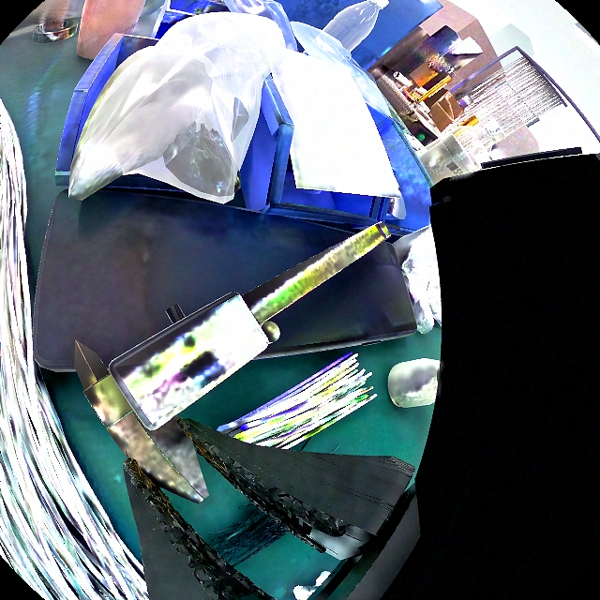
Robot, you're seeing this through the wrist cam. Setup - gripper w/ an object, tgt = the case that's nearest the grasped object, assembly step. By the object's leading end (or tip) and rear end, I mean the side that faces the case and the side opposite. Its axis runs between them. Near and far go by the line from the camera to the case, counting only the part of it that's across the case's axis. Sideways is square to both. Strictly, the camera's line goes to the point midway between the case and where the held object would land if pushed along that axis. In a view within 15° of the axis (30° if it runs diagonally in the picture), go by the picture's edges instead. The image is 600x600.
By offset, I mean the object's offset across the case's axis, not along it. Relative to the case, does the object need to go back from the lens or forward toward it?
Back from the lens, 13.5 mm.
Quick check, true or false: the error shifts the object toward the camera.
True
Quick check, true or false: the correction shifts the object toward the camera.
False
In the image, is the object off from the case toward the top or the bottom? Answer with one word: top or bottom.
bottom
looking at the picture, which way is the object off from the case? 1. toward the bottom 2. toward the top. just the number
1
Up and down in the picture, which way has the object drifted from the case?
Down
